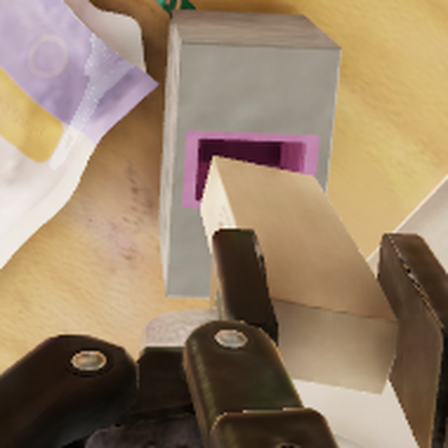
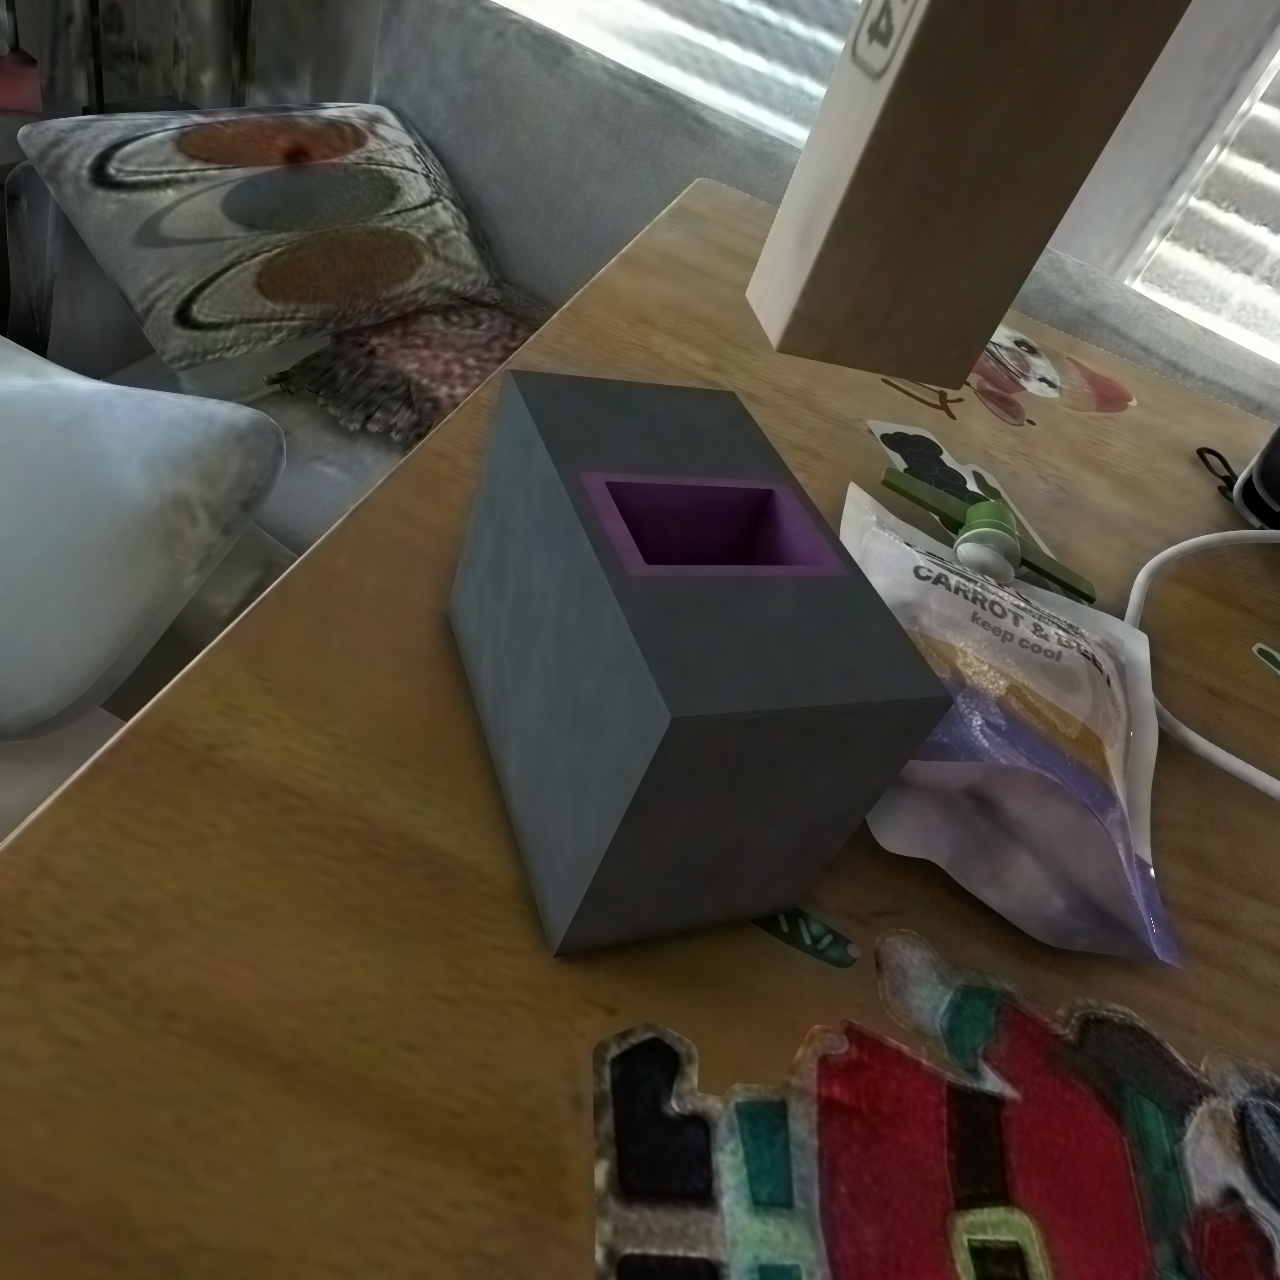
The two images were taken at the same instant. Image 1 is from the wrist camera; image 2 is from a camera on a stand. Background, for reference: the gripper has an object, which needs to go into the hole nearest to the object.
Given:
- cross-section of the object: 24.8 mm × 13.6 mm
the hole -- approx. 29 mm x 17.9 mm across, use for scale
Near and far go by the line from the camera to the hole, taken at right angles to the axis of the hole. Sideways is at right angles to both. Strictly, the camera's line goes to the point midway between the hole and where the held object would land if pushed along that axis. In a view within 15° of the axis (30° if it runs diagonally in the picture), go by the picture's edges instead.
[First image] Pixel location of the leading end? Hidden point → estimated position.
(257, 192)
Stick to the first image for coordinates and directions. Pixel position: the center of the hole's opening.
(250, 172)
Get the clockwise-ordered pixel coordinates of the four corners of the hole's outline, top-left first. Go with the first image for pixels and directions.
(198, 138), (306, 142), (300, 204), (194, 201)
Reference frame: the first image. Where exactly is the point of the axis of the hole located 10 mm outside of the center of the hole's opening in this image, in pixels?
(255, 184)
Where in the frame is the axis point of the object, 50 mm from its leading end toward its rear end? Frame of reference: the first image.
(294, 282)
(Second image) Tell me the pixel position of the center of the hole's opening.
(715, 523)
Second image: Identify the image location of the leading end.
(851, 343)
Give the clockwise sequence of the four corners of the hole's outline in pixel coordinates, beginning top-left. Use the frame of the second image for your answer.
(603, 481), (773, 489), (825, 565), (646, 564)
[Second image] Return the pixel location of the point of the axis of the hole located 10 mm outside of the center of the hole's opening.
(741, 466)
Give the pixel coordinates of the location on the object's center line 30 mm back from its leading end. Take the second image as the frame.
(986, 70)
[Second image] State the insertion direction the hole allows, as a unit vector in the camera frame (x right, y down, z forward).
[-0.30, 0.70, 0.65]
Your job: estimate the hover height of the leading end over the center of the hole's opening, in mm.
32 mm
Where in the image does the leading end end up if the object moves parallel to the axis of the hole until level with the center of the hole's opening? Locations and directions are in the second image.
(749, 550)
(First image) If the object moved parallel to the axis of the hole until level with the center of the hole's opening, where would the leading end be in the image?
(240, 151)
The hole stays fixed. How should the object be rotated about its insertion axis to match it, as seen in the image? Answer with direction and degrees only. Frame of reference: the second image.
counterclockwise 10 degrees
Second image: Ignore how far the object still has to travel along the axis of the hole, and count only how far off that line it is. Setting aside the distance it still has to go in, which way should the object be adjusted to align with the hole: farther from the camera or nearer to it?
Farther
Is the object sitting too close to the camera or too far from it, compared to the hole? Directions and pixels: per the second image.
Too close
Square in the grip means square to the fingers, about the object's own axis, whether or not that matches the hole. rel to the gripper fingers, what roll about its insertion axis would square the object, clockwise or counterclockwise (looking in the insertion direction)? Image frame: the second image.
counterclockwise
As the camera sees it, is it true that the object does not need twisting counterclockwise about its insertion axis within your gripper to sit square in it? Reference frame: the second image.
No
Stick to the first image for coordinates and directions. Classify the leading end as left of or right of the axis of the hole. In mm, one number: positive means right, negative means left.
0
